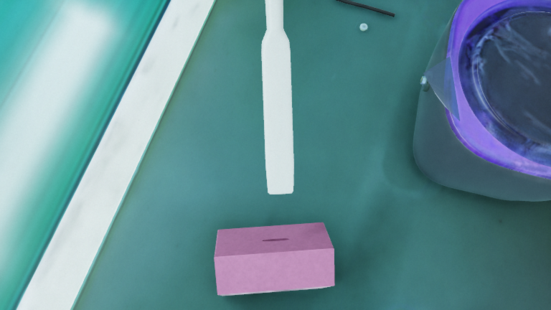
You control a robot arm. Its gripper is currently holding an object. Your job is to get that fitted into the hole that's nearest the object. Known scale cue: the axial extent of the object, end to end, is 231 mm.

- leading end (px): (280, 193)
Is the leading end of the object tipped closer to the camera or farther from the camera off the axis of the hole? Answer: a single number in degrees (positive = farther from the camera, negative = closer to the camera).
1
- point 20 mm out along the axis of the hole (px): (274, 212)
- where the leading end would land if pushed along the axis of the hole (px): (282, 242)
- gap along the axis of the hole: 35.2 mm
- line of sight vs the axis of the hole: 63°
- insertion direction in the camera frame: [0.05, 0.96, 0.28]
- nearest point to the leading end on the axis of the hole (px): (273, 191)
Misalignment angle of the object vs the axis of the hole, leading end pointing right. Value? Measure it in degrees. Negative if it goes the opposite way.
0
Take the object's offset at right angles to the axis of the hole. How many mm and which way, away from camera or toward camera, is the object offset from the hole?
5.0 mm toward the camera.
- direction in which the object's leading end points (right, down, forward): [0.04, 0.95, 0.30]
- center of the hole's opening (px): (275, 239)
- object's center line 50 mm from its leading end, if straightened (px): (277, 118)
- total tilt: 1°
